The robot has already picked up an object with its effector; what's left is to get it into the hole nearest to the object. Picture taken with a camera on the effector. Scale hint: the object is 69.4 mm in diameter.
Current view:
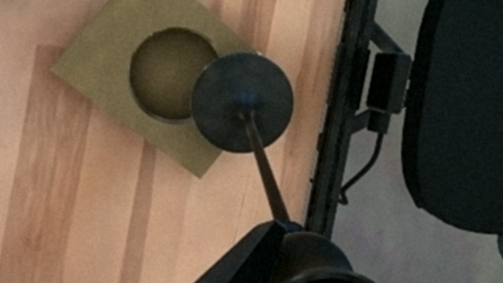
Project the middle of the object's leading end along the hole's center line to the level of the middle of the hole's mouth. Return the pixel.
[234, 98]
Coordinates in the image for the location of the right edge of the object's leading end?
[293, 102]
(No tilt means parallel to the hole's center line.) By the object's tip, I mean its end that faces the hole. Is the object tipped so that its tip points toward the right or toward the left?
Its tip points toward the right.
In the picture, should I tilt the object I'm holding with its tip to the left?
Yes
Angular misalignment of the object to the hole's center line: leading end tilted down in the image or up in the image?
Up
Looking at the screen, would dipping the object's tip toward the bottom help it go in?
Yes
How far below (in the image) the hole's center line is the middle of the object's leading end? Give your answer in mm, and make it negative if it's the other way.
+17
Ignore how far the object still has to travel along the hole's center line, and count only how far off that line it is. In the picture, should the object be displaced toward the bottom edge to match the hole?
No
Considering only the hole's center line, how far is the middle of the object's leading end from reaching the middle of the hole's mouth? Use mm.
Hard to tell from nearly end-on: roughly 27 to 63 mm. A look from the side would help.
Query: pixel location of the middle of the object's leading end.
[242, 102]
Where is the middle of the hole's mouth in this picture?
[178, 76]
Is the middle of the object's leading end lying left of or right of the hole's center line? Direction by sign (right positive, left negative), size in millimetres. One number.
+40
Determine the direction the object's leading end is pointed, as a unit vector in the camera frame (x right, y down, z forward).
[-0.15, -0.19, 0.97]
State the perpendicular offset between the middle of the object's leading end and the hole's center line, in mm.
44 mm
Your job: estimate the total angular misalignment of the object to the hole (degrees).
9 degrees
